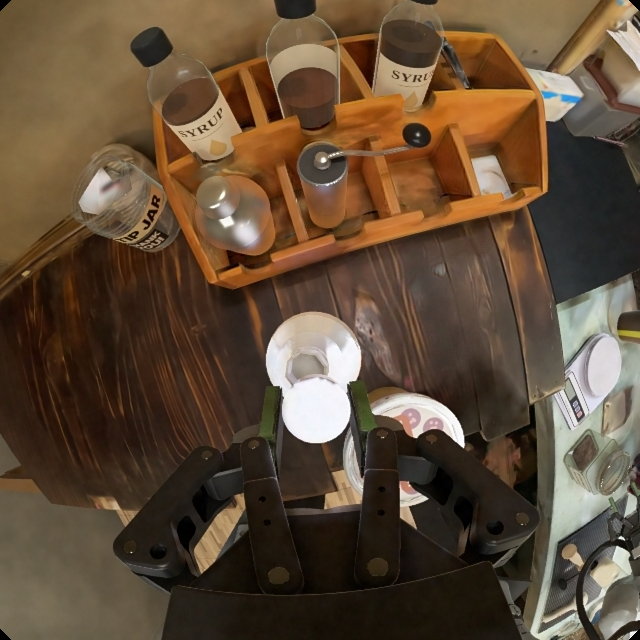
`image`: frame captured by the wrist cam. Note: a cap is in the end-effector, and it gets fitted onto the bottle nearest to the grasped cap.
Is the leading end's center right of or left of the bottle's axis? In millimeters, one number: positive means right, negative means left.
8.9
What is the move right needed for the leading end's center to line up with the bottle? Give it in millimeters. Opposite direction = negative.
-8.9
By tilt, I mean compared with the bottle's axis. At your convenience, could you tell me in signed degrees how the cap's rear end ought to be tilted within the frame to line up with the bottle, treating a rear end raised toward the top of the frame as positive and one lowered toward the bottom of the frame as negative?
-5.8°
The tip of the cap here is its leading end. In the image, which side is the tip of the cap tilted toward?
Left
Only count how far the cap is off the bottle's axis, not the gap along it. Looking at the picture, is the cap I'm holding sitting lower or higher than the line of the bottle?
lower
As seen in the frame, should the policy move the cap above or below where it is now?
Above
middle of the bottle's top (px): [305, 372]
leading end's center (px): [316, 404]
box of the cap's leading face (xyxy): [285, 374, 346, 433]
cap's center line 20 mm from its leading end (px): [316, 411]
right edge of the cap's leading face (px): [346, 404]
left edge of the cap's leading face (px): [285, 403]
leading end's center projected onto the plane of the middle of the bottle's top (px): [319, 391]
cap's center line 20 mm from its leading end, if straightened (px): [313, 415]
